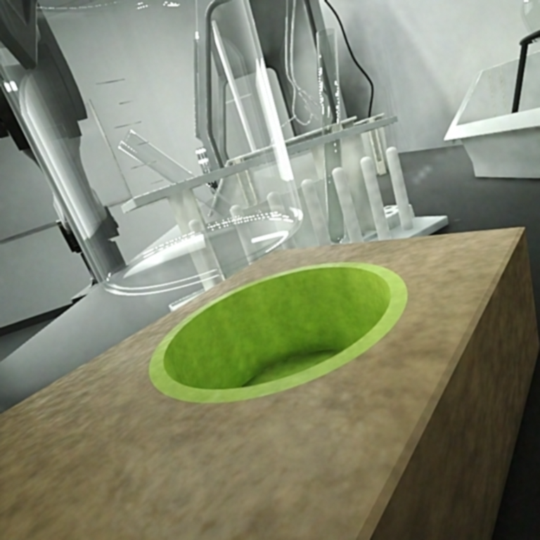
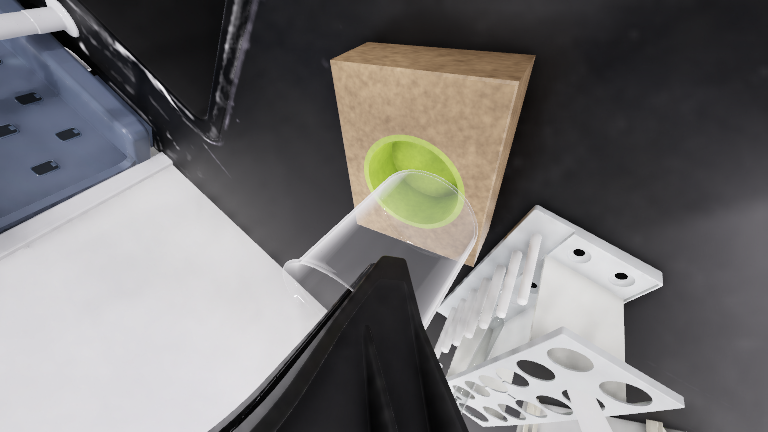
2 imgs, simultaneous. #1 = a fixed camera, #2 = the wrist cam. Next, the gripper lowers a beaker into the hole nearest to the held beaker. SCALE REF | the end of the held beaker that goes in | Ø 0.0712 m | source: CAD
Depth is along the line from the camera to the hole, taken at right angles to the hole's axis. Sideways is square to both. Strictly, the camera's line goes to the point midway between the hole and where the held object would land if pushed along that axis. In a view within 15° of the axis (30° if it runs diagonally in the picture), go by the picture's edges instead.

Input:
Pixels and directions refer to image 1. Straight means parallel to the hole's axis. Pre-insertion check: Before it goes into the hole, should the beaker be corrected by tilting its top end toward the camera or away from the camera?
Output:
Its top end should be tilted 4° away from the camera.

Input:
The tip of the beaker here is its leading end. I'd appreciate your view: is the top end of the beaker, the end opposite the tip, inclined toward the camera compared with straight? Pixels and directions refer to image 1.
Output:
Yes

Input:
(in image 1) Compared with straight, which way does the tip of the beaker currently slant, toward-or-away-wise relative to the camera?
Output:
Away from the camera

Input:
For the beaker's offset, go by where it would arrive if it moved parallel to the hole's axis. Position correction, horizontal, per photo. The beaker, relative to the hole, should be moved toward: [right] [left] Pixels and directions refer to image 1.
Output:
Right

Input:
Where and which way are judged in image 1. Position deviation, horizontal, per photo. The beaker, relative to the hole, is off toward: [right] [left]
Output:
Left

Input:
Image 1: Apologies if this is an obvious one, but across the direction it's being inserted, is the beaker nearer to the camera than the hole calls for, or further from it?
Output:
further

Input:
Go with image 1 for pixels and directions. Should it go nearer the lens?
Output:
Yes
